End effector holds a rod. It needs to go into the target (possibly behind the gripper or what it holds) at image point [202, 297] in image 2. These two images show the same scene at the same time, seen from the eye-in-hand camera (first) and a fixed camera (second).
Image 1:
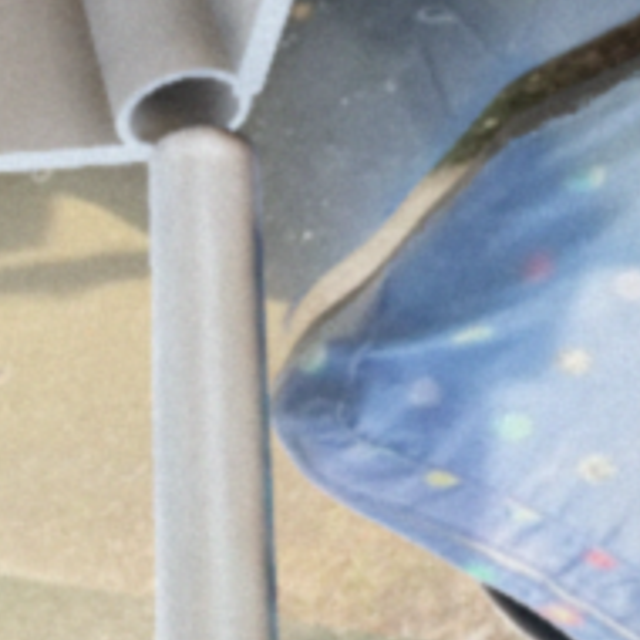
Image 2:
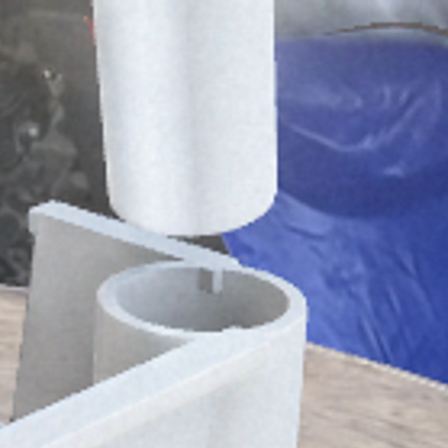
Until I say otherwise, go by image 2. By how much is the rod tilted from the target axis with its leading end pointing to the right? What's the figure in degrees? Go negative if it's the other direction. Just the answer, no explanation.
5
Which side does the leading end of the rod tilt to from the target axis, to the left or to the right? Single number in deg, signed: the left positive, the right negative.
-5
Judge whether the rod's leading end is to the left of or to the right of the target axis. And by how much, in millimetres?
left, 1.2 mm
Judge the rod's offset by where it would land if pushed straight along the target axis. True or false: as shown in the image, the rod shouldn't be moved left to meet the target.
True
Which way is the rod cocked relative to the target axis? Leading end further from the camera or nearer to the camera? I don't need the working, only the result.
further
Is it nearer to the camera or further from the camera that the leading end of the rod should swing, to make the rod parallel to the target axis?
nearer
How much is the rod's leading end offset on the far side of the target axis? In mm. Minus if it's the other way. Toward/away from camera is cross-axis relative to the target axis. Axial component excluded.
1.4
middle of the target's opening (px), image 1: (184, 114)
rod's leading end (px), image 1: (204, 157)
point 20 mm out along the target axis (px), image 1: (218, 237)
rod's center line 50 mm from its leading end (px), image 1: (213, 502)
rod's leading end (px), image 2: (192, 194)
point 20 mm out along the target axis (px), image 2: (213, 64)
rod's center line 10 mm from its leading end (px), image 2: (187, 84)
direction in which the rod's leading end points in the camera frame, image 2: [0.03, 0.74, 0.67]
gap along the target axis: 8.6 mm
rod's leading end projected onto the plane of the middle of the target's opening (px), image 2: (188, 290)
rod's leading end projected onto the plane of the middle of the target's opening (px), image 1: (189, 105)
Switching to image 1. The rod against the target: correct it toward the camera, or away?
away
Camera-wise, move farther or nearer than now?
Farther
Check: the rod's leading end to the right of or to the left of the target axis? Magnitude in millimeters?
right, 1.0 mm
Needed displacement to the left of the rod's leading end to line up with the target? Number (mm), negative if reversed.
1.0
